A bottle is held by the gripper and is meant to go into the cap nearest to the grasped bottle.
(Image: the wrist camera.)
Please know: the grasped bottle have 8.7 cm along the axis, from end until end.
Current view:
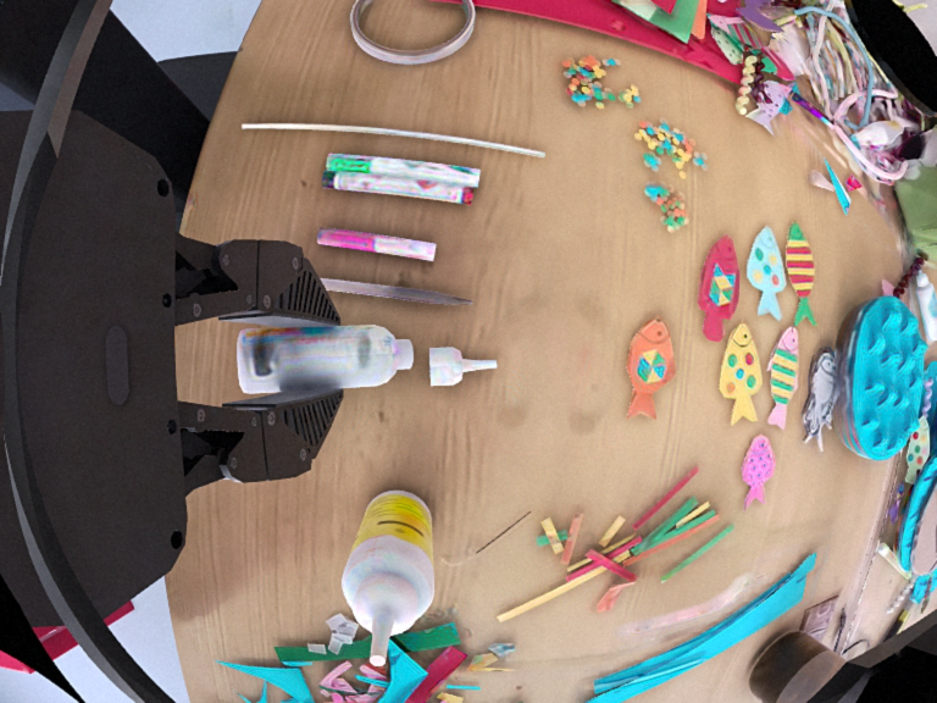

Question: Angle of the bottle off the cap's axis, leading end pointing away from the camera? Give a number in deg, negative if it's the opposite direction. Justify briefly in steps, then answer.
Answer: If it were straight, the bottle would be seen about 92° from end-on
It's seen about 72° from end-on
Its tail end leans 92 - 72 = 20° toward the camera, so its leading end points away from the camera
=> 20

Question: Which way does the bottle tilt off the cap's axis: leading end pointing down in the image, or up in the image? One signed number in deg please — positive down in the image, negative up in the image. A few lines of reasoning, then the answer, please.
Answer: Leading end at [408, 353]
50 mm back along its center line: [312, 358]
If it were straight, that would be at [315, 357]
The difference has a component of 1.2 px down in the image
At about 1.96 px/mm, that's 1.2 / 1.96 = 0.6 mm
Its tail end leans asin(0.6 / 50) = 1° that way, so its leading end points up in the image
=> -1

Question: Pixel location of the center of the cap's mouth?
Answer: [430, 366]

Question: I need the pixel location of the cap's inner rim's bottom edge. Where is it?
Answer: [430, 383]

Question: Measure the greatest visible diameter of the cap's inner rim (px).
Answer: 32

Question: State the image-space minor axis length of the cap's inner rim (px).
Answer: 0

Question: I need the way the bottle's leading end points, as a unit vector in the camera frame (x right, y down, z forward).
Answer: [0.90, -0.04, 0.44]

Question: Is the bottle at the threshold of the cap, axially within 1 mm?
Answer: no

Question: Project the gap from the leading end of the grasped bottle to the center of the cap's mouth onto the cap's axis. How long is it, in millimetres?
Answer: 11.0 mm

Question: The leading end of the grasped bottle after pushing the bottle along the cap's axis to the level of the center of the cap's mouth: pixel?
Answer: [429, 353]

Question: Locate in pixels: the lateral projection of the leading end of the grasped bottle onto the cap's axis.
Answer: [409, 367]
